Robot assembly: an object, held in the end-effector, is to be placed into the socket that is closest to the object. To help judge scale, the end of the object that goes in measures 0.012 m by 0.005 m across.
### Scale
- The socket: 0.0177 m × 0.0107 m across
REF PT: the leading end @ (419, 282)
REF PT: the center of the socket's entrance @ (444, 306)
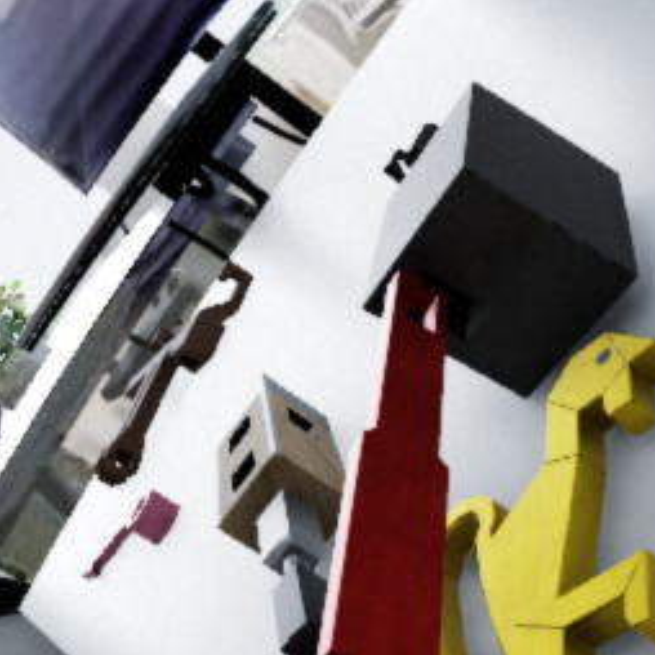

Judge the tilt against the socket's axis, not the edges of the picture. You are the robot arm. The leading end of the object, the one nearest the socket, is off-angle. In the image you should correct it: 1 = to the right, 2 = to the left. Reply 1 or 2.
1
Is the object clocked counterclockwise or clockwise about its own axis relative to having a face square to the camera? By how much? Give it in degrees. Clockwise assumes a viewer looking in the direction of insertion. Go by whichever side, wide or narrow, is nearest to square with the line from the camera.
Clockwise, 23°
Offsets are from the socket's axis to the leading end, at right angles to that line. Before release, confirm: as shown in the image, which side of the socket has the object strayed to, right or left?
Left
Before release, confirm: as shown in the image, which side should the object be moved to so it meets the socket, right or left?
Right
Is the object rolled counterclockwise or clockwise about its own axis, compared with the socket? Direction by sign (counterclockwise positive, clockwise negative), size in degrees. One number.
+3
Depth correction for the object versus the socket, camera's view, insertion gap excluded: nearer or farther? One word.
farther
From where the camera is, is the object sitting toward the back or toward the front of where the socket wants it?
front
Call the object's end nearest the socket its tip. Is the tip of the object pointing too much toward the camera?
No
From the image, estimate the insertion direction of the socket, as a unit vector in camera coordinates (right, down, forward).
[0.10, -0.69, 0.72]
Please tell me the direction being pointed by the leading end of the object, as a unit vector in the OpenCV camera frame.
[0.06, -0.67, 0.74]
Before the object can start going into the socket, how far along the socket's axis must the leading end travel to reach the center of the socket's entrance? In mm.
2 mm
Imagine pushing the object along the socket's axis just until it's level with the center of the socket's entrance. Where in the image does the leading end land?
(420, 277)
